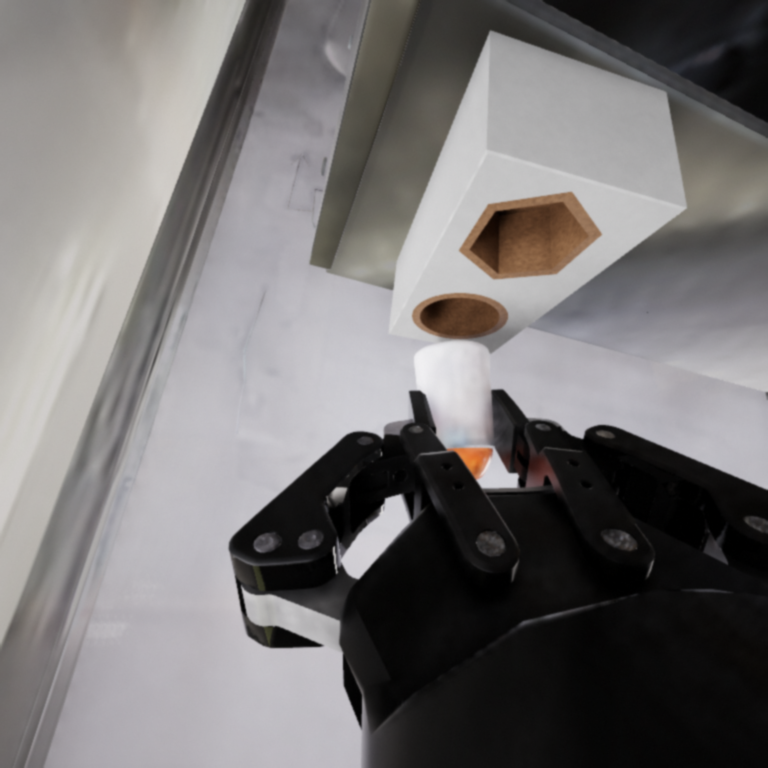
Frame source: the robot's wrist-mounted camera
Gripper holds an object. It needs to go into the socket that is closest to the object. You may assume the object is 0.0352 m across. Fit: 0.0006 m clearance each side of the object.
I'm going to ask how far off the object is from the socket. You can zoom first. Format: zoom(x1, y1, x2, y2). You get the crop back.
zoom(330, 270, 550, 490)
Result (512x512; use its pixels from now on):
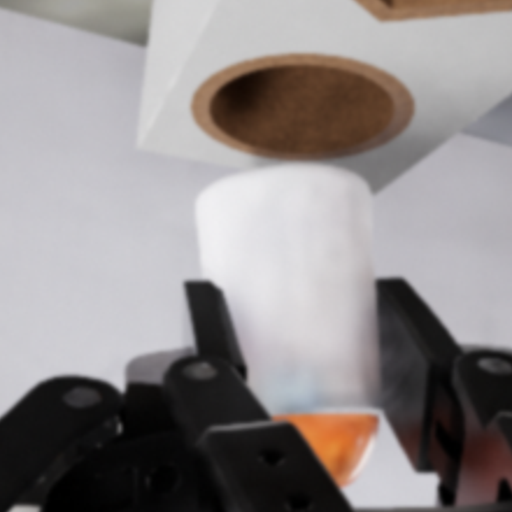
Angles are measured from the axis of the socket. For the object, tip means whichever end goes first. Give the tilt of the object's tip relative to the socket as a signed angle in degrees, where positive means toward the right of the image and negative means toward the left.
-7°
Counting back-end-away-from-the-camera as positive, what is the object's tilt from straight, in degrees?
5 degrees
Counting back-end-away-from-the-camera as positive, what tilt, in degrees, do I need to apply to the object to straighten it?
-5 degrees
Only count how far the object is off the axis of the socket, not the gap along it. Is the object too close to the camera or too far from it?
Too far
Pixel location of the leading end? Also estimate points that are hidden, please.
(280, 191)
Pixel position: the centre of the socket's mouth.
(299, 113)
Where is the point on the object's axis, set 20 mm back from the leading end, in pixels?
(287, 286)
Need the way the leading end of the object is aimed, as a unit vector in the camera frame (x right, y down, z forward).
[-0.03, -0.97, 0.25]
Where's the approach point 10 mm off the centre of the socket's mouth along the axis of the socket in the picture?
(297, 158)
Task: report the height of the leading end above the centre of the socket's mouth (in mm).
13.8
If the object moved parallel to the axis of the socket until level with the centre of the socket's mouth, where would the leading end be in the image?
(284, 130)
